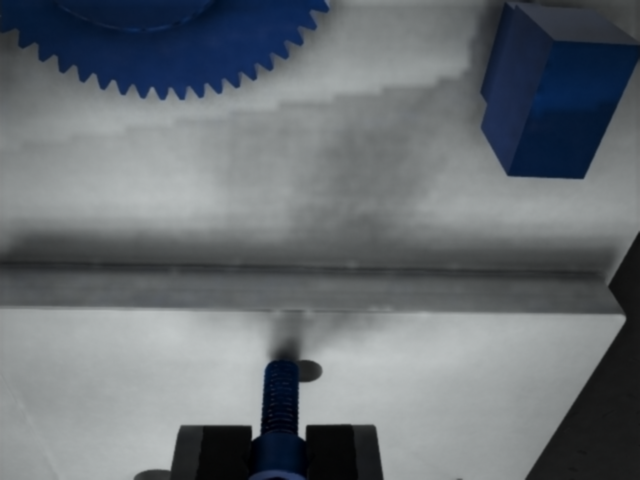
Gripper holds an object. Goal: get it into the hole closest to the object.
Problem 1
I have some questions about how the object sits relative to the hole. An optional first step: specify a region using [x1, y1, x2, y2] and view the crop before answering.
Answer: [180, 260, 400, 480]
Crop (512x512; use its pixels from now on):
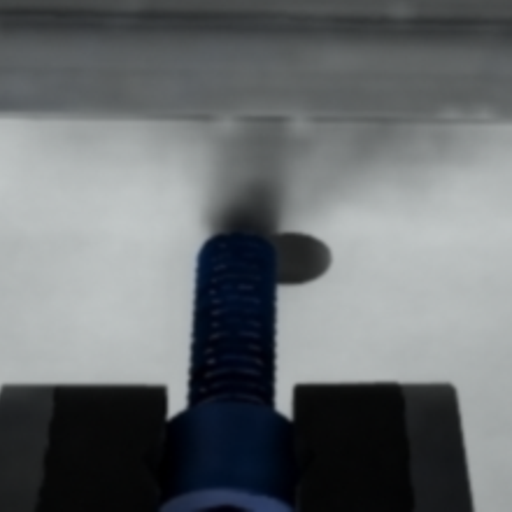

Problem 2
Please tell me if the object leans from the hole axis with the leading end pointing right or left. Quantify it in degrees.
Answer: 0°

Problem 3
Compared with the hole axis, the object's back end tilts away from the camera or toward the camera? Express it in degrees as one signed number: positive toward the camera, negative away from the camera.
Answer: 1

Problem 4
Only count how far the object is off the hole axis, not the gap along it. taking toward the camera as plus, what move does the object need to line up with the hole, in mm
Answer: -4.5 mm

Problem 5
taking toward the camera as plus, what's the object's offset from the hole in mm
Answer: +4.5 mm
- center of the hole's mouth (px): (289, 260)
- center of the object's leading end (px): (237, 253)
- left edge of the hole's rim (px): (247, 260)
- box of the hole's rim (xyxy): [248, 234, 330, 285]
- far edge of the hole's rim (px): (288, 285)
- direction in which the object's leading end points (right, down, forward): [-0.02, -0.63, 0.77]
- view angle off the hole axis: 54°
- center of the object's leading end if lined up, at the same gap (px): (289, 279)
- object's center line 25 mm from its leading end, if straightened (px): (230, 488)
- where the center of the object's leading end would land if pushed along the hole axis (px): (237, 234)
